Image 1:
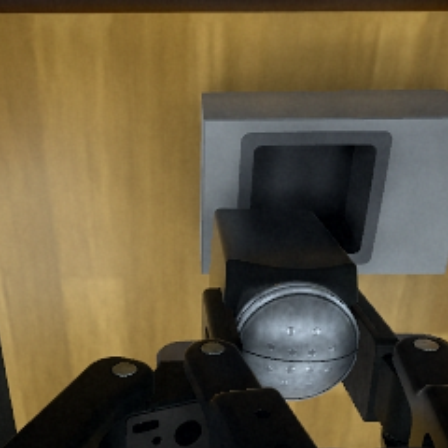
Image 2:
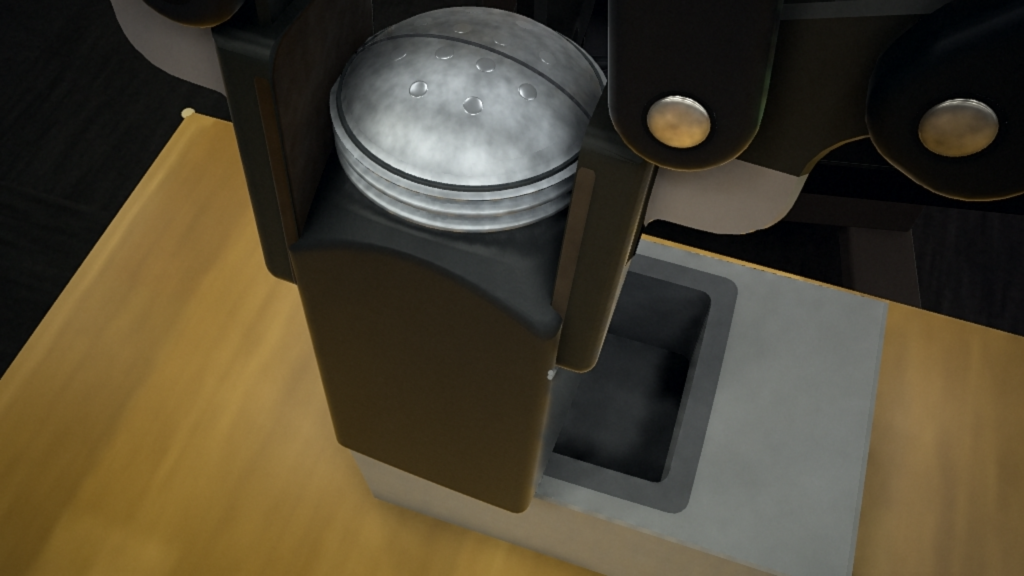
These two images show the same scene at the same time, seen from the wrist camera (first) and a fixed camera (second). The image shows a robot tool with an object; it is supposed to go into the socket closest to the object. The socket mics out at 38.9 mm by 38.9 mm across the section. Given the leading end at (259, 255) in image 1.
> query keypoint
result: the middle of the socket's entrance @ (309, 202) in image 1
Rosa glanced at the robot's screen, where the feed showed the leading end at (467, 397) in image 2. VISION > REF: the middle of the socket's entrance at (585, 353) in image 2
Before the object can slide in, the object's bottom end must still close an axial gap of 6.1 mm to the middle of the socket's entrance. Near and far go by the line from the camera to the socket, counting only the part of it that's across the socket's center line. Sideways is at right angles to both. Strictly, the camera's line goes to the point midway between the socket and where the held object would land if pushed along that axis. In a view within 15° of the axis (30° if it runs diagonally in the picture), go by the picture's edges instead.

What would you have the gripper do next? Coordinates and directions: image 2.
Swing the object's tail end 4° to the left and 7° toward the viewer, pivoting on its leading end. Twist it 3° anticlockwise, as seen from its tail end. Move the object 20.6 mm to the right and 10.8 mm away from the viewer. Then push it straight in.
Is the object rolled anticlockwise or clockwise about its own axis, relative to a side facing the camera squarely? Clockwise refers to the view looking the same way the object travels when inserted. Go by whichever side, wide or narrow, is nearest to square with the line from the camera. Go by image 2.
clockwise
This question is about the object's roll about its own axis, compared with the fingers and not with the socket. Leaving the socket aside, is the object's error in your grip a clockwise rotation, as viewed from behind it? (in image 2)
Yes
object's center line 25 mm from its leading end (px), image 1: (270, 284)
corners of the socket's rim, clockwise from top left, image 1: (253, 145), (378, 144), (360, 254), (247, 254)
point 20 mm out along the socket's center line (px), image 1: (320, 227)
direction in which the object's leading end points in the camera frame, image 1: [0.01, -0.41, 0.91]
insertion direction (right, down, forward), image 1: [0.04, -0.52, 0.85]
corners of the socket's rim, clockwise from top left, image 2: (516, 240), (715, 293), (666, 487), (445, 418)
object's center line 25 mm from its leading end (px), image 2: (468, 310)
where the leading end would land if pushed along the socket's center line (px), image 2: (469, 411)
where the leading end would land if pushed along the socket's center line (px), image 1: (257, 247)
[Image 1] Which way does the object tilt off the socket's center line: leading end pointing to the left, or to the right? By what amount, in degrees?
4° left
